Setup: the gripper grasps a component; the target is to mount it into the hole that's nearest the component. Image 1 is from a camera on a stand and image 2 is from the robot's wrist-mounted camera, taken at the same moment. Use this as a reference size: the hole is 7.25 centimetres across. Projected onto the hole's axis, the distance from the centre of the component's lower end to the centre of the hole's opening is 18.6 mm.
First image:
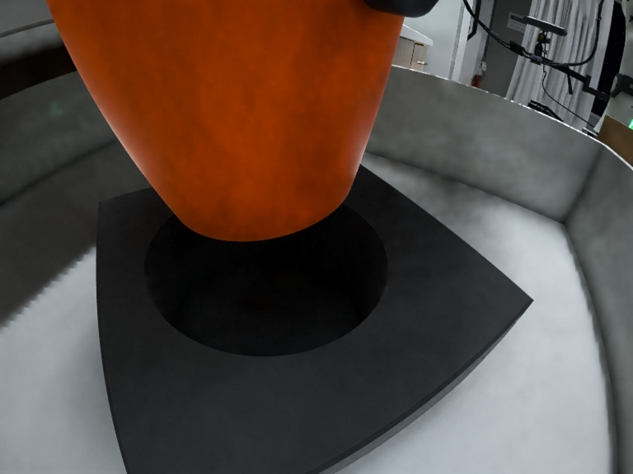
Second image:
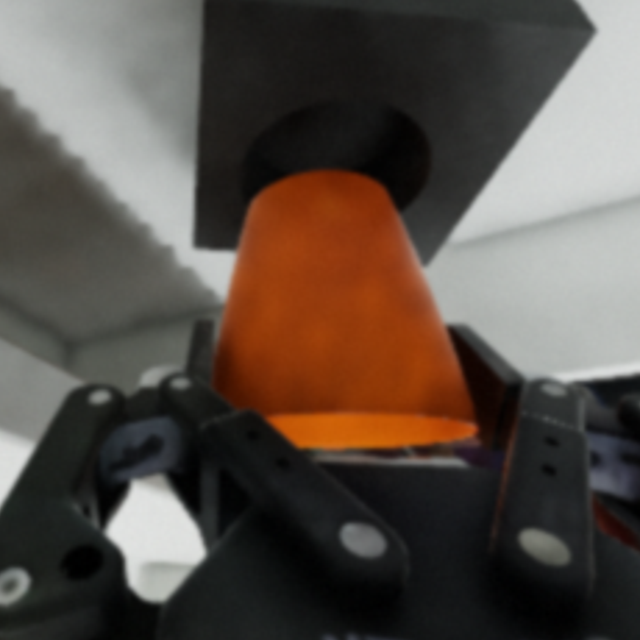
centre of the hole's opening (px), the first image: [265, 245]
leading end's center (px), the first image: [260, 177]
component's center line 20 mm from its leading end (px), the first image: [250, 111]
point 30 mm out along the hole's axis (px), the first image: [266, 150]
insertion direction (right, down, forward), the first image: [-0.10, 0.78, 0.62]
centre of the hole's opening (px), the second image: [331, 180]
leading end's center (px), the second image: [317, 211]
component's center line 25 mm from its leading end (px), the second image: [321, 272]
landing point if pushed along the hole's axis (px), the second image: [313, 175]
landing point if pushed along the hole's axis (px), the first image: [261, 230]
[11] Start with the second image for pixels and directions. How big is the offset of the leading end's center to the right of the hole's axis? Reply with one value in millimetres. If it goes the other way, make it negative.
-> -6
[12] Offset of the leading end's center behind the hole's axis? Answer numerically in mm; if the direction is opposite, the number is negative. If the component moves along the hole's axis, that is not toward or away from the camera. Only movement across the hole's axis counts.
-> -4
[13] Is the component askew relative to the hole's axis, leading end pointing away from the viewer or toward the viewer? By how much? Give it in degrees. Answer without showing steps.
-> toward, 10°
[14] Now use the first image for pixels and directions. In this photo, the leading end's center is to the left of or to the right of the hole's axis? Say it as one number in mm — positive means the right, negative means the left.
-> -1
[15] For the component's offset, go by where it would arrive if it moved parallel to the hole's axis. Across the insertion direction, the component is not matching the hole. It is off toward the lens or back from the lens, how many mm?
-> Back from the lens, 7 mm.
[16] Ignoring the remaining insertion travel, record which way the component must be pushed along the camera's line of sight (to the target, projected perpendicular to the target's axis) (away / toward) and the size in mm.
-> Toward, 7 mm
